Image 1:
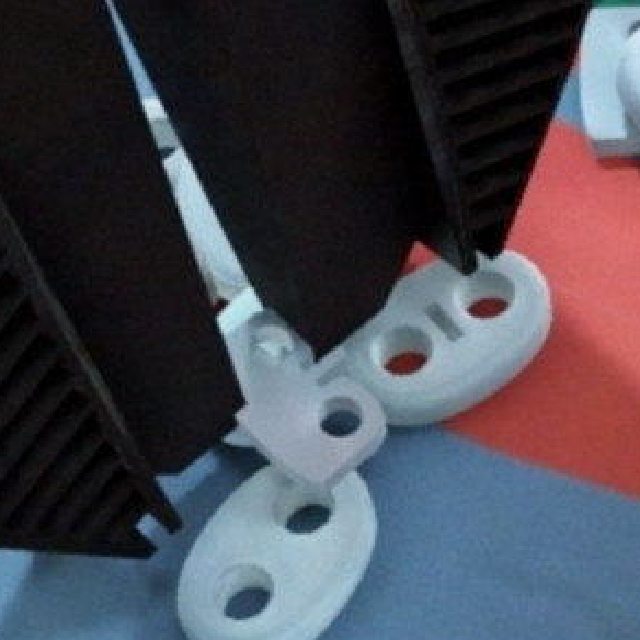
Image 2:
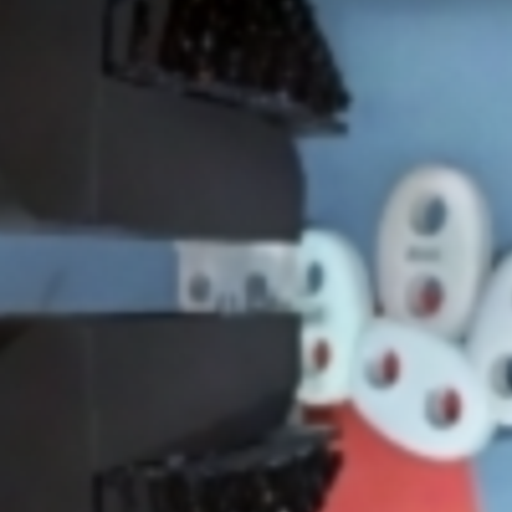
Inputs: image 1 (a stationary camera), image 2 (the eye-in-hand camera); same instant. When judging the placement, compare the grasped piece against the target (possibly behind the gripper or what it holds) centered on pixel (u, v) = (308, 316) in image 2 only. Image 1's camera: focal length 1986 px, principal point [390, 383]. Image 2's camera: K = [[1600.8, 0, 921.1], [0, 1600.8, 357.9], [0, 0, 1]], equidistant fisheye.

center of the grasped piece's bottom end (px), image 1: [298, 402]
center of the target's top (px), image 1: [281, 336]
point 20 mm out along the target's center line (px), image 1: [242, 221]
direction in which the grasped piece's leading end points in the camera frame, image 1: [0.03, 0.43, 0.90]
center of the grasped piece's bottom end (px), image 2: [243, 279]
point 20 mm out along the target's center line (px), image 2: [220, 314]
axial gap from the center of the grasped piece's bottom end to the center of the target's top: 3 mm
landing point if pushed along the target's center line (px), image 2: [255, 280]
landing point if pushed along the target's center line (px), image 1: [303, 416]
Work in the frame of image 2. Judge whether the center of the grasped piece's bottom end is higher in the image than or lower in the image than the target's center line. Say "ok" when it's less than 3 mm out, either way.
higher
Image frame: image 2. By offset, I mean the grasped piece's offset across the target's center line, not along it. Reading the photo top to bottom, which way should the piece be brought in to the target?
Toward the bottom
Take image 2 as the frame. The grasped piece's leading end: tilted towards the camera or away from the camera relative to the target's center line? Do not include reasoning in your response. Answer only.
towards
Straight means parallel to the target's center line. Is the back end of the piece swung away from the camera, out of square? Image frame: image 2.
Yes
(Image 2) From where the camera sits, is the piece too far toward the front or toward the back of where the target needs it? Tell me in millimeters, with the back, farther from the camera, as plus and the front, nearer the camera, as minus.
+9 mm
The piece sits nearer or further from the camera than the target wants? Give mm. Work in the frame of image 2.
Further, 9 mm.
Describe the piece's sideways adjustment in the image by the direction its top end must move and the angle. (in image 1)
Left, 4°
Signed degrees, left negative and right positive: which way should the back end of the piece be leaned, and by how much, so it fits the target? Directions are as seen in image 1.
-4°
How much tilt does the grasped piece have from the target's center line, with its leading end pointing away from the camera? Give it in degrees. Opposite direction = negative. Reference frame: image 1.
7
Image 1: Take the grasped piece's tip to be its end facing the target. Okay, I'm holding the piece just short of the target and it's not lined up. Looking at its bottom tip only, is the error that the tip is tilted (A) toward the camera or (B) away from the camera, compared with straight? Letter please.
B
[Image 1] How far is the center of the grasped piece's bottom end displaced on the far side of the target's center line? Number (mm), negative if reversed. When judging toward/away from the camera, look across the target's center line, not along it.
-10
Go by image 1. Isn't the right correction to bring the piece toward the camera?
No
